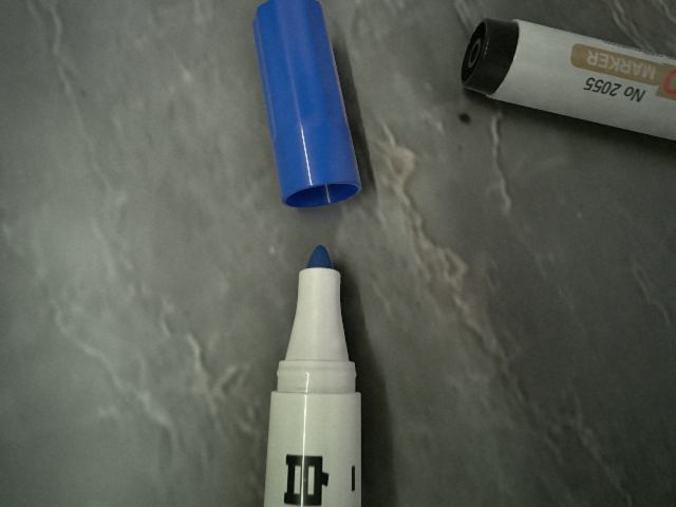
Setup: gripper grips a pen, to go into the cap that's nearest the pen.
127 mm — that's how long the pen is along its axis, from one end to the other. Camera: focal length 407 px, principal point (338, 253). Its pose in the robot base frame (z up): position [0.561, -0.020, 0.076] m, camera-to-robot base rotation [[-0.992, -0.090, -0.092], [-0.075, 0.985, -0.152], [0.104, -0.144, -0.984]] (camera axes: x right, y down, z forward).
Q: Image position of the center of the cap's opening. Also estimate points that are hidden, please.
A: (321, 196)
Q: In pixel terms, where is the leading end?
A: (320, 245)
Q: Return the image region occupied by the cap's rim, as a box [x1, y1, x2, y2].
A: [287, 184, 356, 206]
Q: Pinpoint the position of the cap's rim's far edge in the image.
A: (323, 204)
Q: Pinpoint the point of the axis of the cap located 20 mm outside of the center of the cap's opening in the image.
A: (343, 310)
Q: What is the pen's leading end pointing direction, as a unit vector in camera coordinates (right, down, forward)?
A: [0.02, -0.95, 0.30]
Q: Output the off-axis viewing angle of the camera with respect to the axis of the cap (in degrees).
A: 75
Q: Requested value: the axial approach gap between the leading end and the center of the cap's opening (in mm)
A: 8.5
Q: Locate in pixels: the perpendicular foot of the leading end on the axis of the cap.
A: (330, 243)
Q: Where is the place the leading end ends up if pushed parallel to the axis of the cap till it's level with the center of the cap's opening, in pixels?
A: (311, 197)
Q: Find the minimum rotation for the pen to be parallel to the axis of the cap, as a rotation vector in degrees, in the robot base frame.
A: [-9, -2, 12]
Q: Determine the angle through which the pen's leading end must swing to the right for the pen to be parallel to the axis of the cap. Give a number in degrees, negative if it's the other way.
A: -11
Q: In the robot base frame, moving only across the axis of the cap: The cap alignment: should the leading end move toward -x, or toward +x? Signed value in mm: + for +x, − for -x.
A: -1.7
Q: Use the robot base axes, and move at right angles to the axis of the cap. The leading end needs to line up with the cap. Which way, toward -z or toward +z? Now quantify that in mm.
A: 0.1 mm +z
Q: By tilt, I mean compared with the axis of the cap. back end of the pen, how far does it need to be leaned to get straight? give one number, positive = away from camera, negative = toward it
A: +11°
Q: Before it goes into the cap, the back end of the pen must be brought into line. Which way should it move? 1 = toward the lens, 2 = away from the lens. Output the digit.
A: 2
